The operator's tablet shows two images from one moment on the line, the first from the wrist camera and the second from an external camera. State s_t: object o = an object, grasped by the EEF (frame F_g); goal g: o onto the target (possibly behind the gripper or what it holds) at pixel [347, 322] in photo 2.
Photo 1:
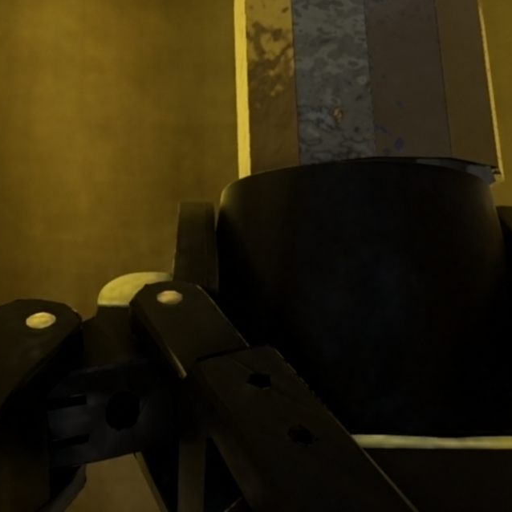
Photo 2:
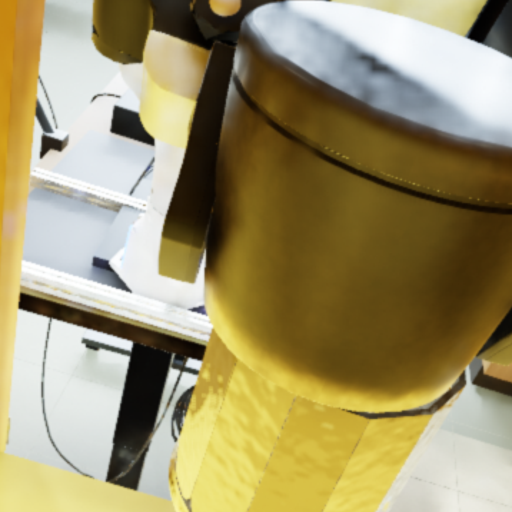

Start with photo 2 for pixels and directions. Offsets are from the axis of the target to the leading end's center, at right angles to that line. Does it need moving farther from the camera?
Yes.

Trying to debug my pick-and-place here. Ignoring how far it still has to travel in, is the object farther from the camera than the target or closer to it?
Closer

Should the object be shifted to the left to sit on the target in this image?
No

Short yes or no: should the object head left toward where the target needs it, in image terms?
No

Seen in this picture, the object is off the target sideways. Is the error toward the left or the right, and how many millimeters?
Toward the left, 2.9 mm
